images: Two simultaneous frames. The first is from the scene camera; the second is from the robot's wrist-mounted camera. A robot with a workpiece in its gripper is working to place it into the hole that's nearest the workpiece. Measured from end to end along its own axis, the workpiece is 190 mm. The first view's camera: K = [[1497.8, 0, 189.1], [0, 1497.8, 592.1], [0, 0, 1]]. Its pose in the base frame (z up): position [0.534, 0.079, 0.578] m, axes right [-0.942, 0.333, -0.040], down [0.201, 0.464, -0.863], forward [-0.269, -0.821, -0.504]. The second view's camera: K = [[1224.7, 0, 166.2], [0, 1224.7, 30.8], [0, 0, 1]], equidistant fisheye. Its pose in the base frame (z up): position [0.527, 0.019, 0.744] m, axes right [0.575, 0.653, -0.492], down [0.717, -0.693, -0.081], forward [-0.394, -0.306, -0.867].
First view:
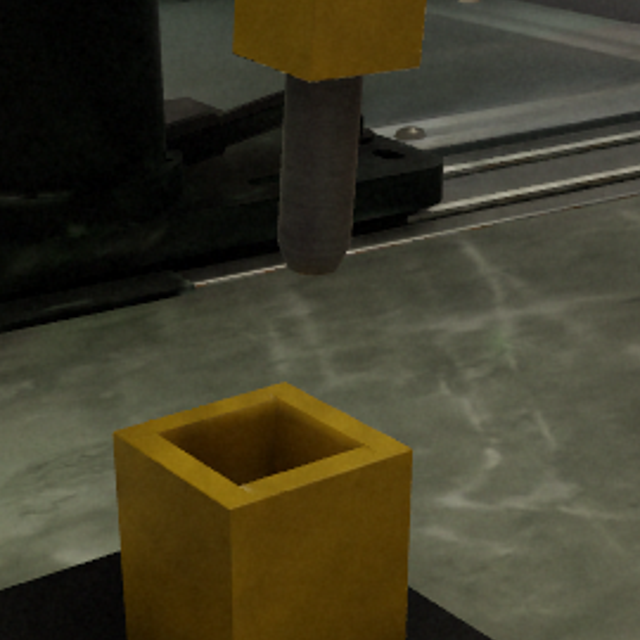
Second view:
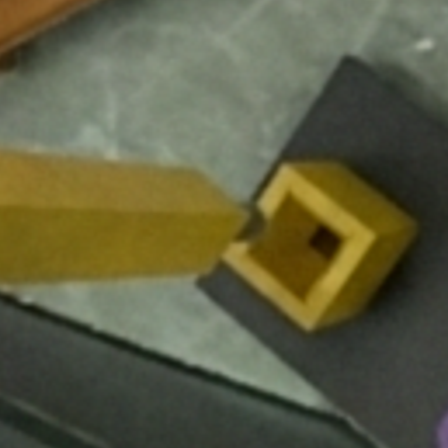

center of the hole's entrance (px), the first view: [259, 439]
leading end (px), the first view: [312, 268]
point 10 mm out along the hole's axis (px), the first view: [258, 360]
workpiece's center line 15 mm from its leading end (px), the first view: [321, 130]
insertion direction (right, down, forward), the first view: [0.04, 0.86, 0.50]
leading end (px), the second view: [254, 222]
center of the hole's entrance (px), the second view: [296, 247]
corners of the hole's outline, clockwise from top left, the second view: [288, 192], [348, 239], [304, 302], [247, 254]
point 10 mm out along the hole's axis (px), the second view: [277, 251]
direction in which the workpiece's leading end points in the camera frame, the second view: [0.49, 0.14, 0.86]
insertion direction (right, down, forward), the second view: [0.49, 0.08, 0.87]
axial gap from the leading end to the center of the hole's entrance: 21.7 mm
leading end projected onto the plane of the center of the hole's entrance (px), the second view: [297, 216]
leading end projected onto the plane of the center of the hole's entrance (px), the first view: [312, 446]
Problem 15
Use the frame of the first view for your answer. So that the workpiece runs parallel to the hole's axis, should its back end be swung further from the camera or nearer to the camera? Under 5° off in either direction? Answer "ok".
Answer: ok
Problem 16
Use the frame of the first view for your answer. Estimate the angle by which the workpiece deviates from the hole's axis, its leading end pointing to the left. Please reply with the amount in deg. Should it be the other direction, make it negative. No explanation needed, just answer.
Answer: 3
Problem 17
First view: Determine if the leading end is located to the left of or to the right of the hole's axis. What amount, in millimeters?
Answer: right, 6.2 mm
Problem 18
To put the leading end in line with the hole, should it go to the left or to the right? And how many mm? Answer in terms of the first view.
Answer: left, 6.2 mm
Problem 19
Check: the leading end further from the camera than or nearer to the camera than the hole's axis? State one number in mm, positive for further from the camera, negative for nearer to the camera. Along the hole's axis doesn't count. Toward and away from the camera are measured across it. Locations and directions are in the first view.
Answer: -2.4
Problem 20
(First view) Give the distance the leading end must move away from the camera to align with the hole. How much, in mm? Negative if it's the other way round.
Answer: 2.4
